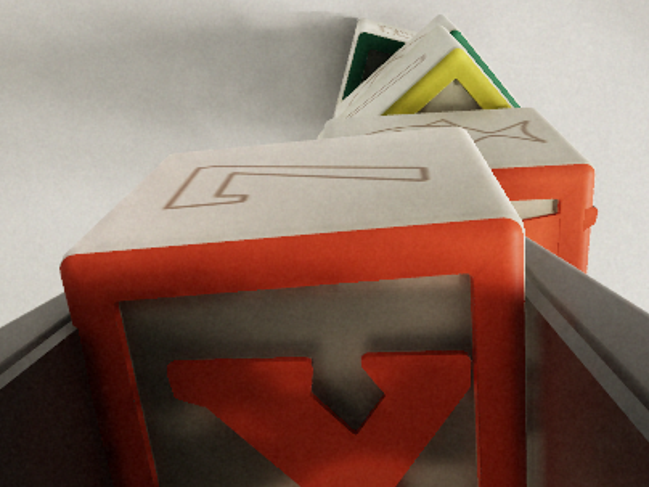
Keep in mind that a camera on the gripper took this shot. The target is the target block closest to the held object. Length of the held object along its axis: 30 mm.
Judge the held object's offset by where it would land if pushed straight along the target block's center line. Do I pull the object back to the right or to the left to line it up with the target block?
right
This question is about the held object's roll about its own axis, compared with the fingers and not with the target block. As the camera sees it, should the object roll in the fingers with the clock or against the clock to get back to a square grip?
with the clock
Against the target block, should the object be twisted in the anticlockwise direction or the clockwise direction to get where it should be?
clockwise
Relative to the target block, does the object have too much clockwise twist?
No.
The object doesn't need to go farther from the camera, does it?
Yes, it does.
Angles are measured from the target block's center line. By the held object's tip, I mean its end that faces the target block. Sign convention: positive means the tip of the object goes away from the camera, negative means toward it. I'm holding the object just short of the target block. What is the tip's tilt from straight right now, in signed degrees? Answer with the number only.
1.8
